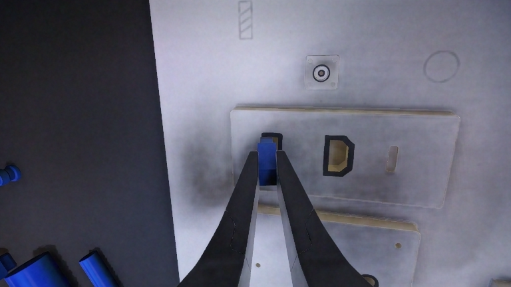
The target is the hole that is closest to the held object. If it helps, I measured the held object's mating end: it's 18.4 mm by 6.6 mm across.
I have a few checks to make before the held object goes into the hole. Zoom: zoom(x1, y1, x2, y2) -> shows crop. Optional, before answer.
zoom(220, 110, 320, 210)
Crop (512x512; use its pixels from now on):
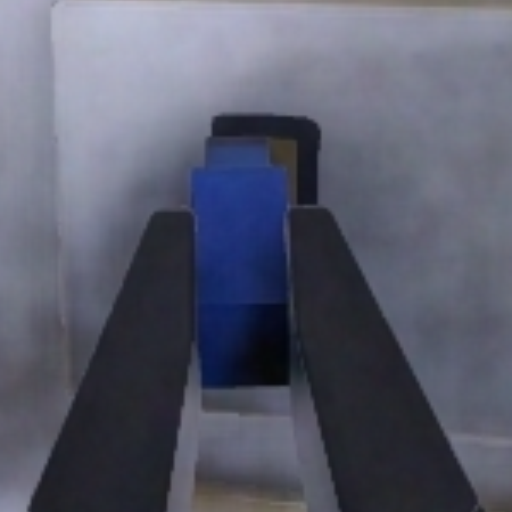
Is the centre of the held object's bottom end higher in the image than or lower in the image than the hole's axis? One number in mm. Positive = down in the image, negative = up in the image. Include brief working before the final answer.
Leading end at (238, 209), hole at (264, 220)
Gap along the axis ≈ 3.3 mm
Pushed straight in, it lands at (244, 200)
Its miss has a component of 17.6 px up in the image
Scale that way ≈ 8.39 px/mm
Offset = 17.6 / 8.39 = 2.1 mm
Answer: -2.1
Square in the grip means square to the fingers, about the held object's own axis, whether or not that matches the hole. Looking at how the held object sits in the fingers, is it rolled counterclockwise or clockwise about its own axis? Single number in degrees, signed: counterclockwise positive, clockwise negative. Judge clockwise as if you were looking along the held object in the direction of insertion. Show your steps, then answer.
Across its leading end, its midline runs from (208, 210) to (268, 208)
Square in the fingers, that would run from (208, 210) to (268, 208)
So it's rolled about 0°
Answer: 0
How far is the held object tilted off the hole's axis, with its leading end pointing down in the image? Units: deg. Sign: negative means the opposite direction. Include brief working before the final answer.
Leading end at (238, 209)
20 mm back along its center line: (243, 312)
If it were straight, that would be at (197, 270)
The difference has a component of 41.1 px down in the image
At about 9.54 px/mm, that's 41.1 / 9.54 = 4.3 mm
Its rear end leans asin(4.3 / 20) = 12° that way, so its leading end points up in the image
Answer: -12
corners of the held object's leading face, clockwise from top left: (206, 136), (267, 135), (268, 278), (210, 279)
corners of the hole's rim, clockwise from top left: (231, 135), (298, 138), (296, 302), (232, 297)
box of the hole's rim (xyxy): [231, 135, 298, 302]
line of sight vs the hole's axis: 21°
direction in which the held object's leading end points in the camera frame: [0.01, -0.48, 0.88]
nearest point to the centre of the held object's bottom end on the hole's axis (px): (258, 229)
